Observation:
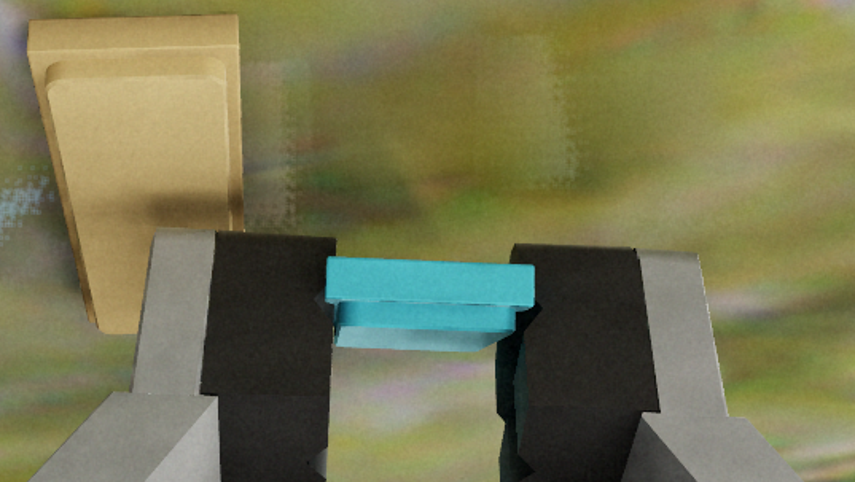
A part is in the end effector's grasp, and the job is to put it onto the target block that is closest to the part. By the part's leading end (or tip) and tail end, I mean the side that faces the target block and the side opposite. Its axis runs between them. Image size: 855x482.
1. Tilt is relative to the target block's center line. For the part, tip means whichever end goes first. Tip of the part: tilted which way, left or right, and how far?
6° to the right
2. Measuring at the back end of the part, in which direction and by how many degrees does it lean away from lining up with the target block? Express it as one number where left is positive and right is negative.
+6°
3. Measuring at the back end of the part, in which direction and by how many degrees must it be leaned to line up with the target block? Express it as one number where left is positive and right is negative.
-6°
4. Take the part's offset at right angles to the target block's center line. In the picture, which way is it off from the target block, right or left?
right
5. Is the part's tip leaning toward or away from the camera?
It's leaning toward the camera.
